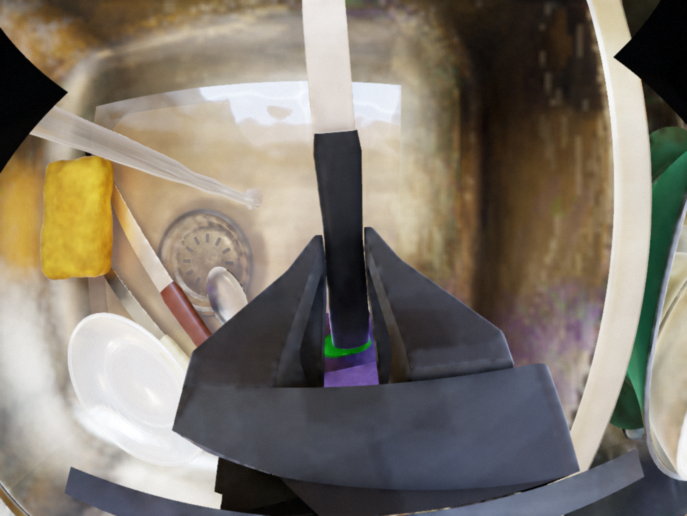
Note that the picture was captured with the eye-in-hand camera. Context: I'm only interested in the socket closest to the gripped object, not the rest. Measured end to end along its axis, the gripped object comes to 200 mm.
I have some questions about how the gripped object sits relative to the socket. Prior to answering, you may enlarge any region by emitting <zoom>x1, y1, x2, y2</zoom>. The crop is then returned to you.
<zoom>250, 210, 450, 410</zoom>
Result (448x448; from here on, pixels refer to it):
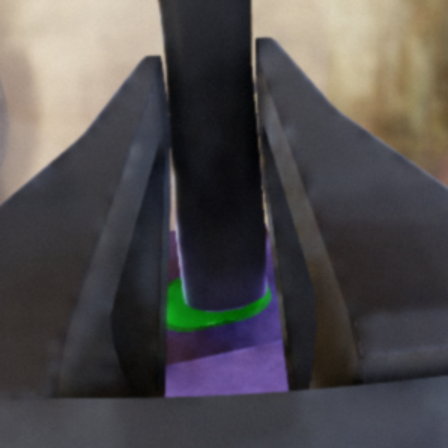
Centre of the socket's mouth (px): (211, 297)
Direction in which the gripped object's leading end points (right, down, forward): [0.06, 0.86, 0.51]
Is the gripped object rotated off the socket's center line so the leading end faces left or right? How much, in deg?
Left, 5°
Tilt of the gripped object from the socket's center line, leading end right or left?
Left
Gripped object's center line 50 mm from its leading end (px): (210, 91)
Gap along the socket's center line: 1.8 mm
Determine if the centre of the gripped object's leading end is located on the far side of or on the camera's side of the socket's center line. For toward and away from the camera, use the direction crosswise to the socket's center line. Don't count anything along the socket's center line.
Camera's side
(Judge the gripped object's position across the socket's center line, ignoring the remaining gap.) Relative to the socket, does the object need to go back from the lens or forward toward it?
Back from the lens, 3.7 mm.
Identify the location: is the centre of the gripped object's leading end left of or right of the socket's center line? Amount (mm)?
Right, 2.7 mm
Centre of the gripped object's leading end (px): (225, 300)
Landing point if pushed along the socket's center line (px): (226, 306)
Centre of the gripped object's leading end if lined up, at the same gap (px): (210, 291)
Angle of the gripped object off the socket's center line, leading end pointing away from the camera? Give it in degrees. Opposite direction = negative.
2
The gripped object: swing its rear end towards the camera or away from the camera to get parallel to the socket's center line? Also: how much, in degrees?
Away, 2°
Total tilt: 5°
